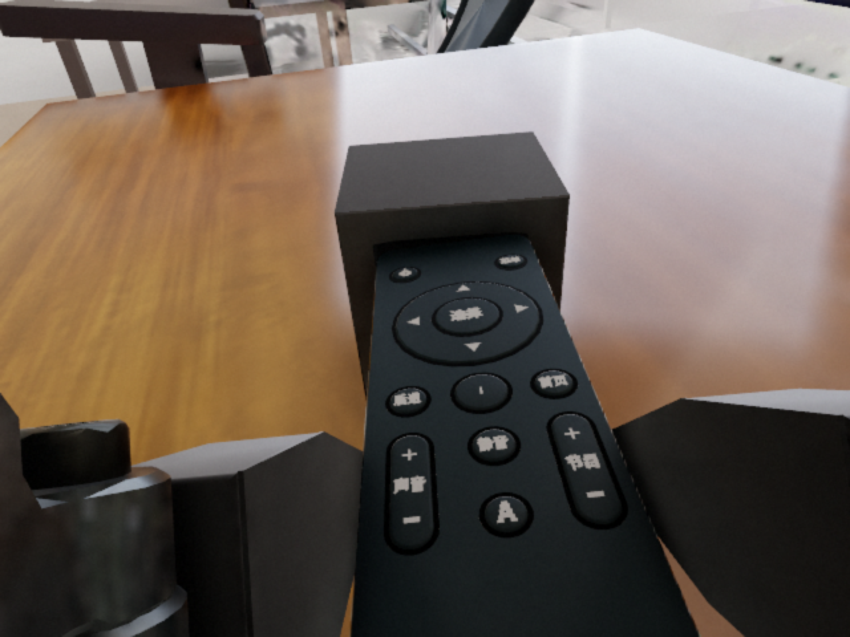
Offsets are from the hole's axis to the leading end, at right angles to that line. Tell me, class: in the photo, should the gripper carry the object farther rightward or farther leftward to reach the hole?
It should carry it farther leftward.
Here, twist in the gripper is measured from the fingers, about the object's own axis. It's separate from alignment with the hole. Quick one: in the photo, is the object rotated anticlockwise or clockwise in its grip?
It's rotated anticlockwise in its grip.
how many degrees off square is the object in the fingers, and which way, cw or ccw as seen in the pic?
2° ccw
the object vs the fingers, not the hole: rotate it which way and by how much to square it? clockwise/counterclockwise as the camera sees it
clockwise, 2°
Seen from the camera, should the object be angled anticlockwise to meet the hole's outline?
No
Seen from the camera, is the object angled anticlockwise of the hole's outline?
Yes
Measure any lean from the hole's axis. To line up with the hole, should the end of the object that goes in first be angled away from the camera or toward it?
toward
